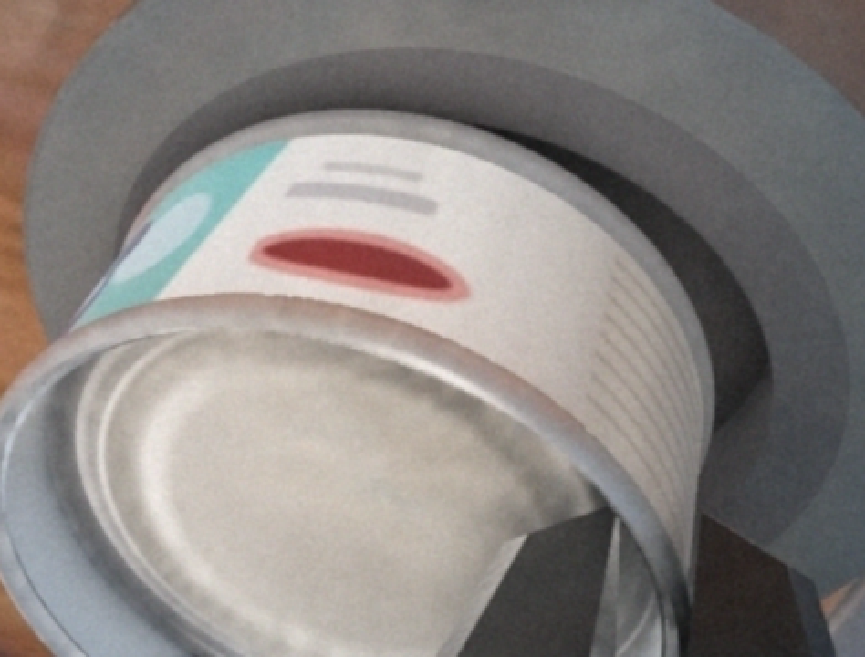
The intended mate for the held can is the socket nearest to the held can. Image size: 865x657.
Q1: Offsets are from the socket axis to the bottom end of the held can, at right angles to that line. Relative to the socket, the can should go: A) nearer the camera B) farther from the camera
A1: B

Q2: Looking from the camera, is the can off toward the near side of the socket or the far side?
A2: Near side

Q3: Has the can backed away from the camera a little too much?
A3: No

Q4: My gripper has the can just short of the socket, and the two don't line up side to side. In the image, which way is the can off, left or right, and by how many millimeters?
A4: Left, 5.8 mm

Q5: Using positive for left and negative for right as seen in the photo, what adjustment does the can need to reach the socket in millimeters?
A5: -5.8 mm

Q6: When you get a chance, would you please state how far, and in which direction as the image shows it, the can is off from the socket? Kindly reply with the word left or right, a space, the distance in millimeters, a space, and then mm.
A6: left 5.8 mm

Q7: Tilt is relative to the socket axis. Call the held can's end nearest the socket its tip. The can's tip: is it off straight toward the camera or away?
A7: Away, by 4°.

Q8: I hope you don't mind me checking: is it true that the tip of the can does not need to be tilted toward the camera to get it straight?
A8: No
